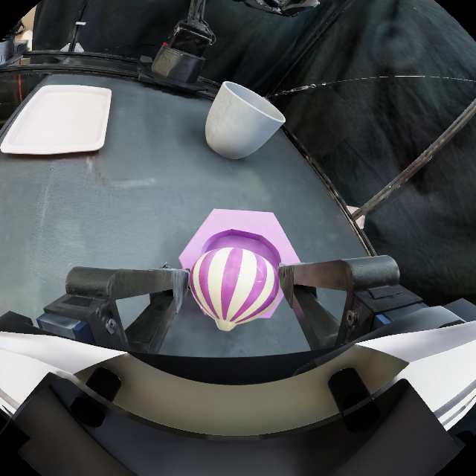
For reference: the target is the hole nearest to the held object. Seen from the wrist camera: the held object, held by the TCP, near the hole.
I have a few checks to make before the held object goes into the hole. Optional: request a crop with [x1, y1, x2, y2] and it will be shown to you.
[140, 180, 330, 370]
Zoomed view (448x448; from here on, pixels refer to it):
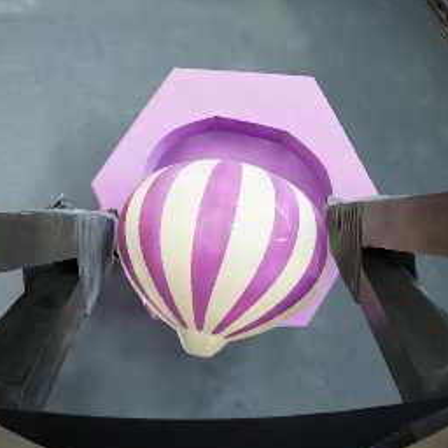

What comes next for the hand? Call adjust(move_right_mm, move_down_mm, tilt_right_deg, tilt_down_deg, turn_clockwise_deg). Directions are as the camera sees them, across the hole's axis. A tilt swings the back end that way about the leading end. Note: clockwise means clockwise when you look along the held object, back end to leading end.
adjust(5.3, -19.2, 2, 17, 0)
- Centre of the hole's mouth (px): x=237, y=193
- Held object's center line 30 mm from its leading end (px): x=218, y=210
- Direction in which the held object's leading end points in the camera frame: [0.00, 0.52, 0.86]

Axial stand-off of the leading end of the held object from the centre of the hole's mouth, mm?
Can't tell exactly when looking along the axis: about 19 to 36 mm. A side view would settle it.
